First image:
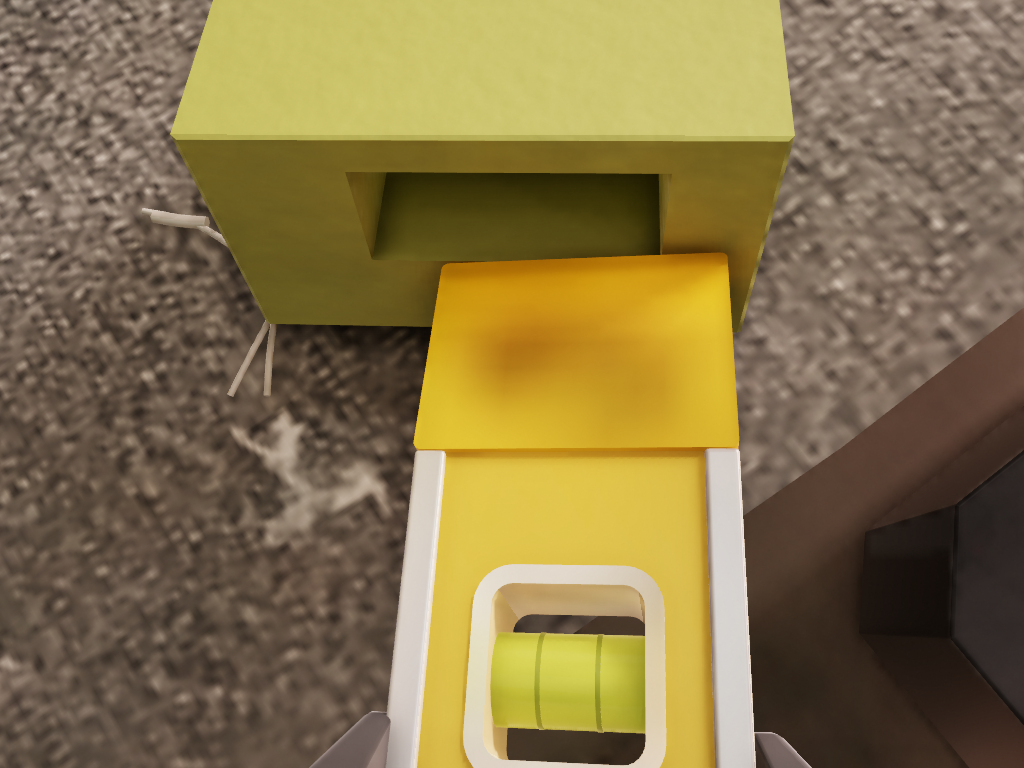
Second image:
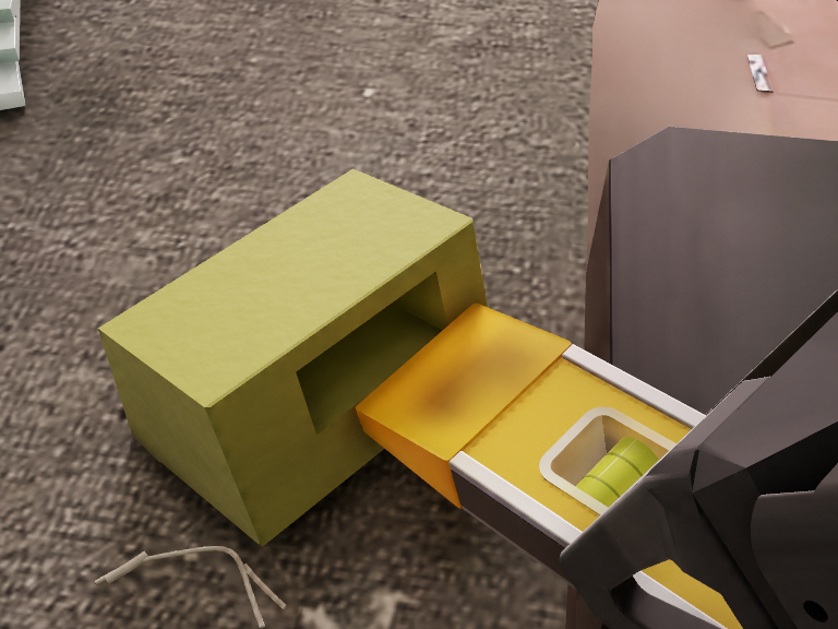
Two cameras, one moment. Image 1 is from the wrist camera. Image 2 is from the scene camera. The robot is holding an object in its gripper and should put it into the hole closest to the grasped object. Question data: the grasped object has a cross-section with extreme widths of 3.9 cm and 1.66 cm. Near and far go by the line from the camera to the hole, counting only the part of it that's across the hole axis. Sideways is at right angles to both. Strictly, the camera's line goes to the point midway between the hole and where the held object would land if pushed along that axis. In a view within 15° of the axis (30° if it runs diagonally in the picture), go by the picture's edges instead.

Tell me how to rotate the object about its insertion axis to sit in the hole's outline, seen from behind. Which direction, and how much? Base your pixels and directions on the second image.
Clockwise, 5 degrees

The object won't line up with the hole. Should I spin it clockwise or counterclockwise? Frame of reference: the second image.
Spin it 5° clockwise.

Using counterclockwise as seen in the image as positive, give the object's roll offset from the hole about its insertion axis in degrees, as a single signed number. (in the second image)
5

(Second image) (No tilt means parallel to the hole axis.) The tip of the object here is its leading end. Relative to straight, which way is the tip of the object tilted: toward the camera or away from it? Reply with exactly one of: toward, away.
toward

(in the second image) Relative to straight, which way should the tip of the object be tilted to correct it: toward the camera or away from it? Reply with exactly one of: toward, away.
away

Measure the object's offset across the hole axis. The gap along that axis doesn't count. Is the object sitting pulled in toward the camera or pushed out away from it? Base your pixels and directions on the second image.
Pushed out away from the camera, 14.2 mm.

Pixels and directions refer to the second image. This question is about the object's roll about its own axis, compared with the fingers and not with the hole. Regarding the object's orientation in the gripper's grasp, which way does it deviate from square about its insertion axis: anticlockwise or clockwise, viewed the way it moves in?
Anticlockwise

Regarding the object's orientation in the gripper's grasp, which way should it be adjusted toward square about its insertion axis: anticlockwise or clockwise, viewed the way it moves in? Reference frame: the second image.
Clockwise

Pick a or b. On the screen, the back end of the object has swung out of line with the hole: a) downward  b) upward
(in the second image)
a

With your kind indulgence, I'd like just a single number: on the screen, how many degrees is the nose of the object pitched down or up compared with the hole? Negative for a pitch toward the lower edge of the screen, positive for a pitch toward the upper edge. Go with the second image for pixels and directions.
+2°

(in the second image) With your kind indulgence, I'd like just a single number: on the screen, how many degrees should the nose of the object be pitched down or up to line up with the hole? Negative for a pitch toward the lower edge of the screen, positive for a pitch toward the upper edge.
-2°
